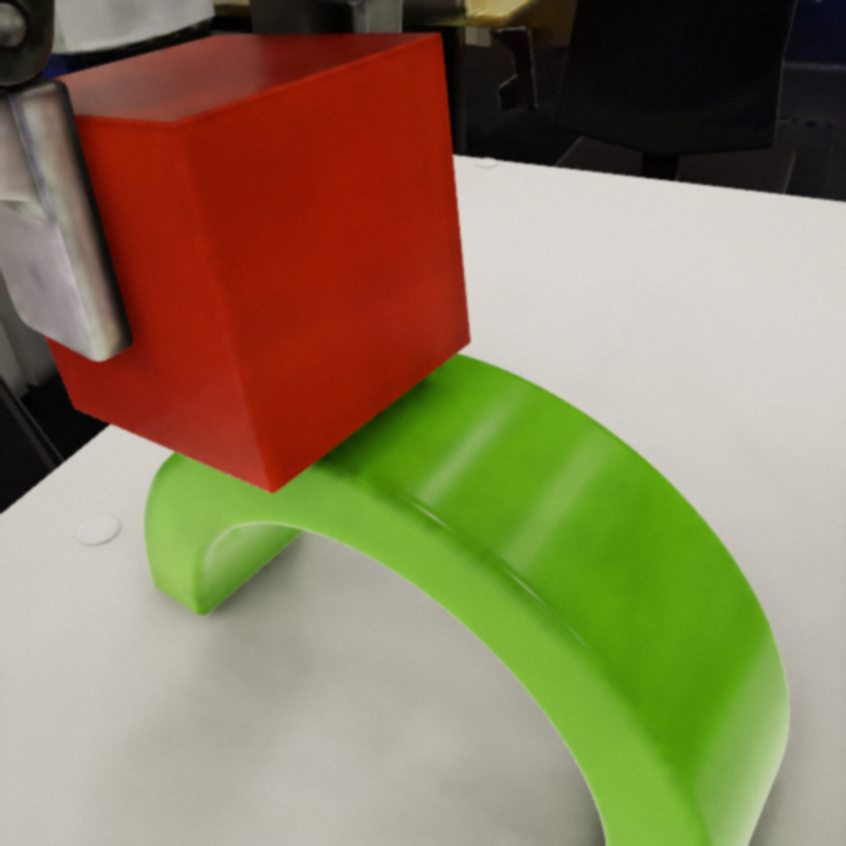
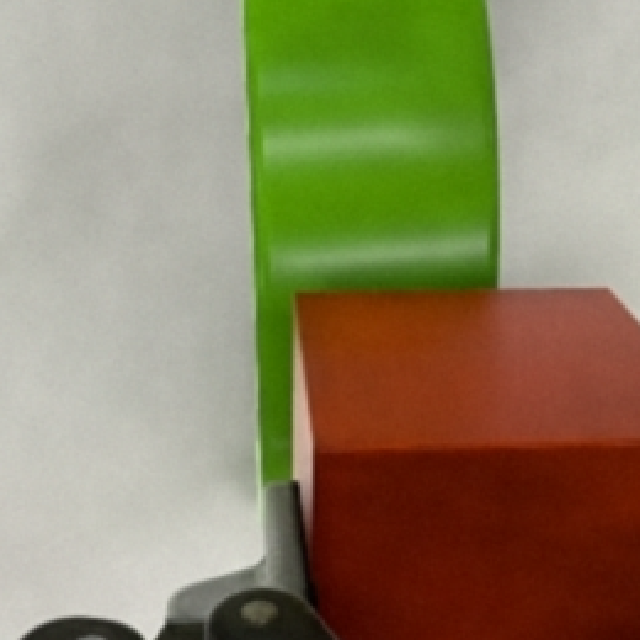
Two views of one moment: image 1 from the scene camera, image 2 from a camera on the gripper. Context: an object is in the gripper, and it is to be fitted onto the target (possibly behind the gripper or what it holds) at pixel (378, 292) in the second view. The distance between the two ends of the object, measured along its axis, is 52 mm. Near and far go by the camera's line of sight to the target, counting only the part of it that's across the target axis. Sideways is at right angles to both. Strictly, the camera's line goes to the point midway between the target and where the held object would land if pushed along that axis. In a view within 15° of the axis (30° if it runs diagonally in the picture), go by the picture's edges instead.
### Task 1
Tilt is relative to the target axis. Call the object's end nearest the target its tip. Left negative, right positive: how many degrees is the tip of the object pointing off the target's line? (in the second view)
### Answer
3°
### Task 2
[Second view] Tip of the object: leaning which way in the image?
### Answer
Right
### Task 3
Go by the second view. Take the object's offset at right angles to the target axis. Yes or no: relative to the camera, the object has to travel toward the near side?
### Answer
Yes
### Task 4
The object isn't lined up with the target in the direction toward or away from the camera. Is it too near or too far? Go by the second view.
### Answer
Too far
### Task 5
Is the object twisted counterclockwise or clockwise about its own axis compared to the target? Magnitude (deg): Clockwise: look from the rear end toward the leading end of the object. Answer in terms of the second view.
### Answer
clockwise, 1°
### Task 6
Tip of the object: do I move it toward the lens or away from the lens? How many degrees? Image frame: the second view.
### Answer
Away from the lens, 5°
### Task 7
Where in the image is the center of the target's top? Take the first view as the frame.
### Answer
[416, 407]
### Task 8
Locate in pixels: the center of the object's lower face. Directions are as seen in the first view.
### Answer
[276, 375]
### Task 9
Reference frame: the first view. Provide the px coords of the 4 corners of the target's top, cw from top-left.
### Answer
[286, 444], [425, 337], [534, 374], [404, 498]
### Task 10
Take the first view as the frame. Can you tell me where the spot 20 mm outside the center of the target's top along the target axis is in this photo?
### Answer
[411, 307]
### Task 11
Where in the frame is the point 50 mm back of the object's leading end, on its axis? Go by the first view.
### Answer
[205, 77]
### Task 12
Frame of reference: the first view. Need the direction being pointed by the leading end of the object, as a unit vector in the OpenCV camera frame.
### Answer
[0.11, 0.83, 0.54]
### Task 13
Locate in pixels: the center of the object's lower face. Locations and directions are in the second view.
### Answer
[442, 429]
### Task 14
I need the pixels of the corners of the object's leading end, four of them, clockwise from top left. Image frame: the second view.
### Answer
[292, 290], [609, 286], [574, 551], [292, 558]
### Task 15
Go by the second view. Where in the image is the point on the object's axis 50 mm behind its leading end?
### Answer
[507, 611]
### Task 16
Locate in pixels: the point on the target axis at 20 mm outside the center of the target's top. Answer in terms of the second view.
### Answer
[395, 326]
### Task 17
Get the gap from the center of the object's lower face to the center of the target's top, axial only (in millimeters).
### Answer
4.4 mm
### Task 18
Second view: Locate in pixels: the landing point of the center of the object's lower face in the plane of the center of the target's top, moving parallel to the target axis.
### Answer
[437, 420]
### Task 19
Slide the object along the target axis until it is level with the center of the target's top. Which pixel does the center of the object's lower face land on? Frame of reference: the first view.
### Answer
[279, 395]
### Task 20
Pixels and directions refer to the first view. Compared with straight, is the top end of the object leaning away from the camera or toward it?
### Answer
Away
